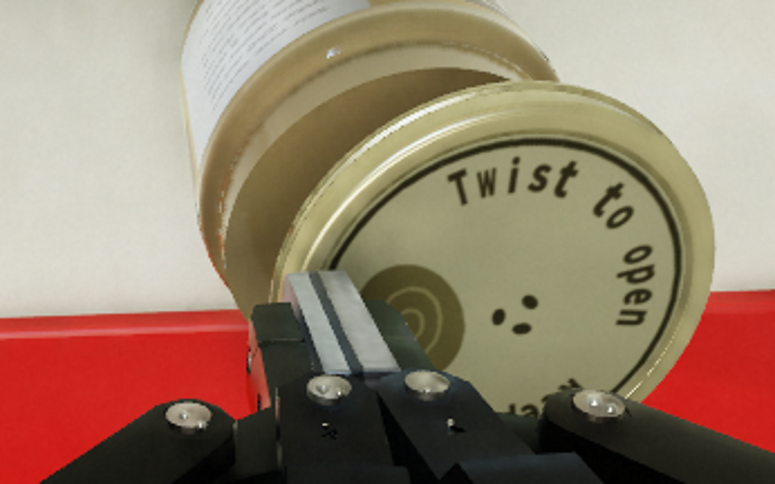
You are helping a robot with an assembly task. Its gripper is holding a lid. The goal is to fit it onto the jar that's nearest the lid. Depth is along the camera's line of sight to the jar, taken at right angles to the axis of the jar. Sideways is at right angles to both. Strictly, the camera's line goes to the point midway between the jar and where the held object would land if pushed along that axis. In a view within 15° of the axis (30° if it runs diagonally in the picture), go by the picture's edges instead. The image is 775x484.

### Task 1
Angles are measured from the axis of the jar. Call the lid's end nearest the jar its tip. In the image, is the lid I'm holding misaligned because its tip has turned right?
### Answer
No

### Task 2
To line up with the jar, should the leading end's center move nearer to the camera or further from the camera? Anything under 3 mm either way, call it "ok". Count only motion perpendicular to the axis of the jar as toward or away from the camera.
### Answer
nearer

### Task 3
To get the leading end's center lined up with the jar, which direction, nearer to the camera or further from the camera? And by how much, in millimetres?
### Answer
nearer, 6 mm

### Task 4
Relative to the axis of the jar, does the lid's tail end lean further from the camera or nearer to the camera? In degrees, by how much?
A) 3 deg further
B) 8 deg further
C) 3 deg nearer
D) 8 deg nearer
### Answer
D

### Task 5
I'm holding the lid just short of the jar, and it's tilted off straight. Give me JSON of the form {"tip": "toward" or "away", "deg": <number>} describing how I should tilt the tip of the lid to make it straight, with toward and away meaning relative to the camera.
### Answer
{"tip": "toward", "deg": 8}

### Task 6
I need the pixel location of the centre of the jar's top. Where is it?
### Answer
(401, 239)

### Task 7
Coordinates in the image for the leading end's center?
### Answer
(476, 291)

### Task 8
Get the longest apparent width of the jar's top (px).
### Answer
380 px

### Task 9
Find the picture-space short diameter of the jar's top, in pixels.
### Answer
286 px

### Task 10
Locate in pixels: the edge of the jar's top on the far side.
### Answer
(457, 355)

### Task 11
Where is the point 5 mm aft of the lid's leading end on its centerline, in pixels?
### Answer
(486, 303)

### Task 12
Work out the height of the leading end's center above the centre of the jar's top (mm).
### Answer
15 mm

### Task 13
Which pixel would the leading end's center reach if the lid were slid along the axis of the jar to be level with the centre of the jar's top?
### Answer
(452, 243)

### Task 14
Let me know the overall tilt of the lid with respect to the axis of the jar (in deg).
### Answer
9 deg
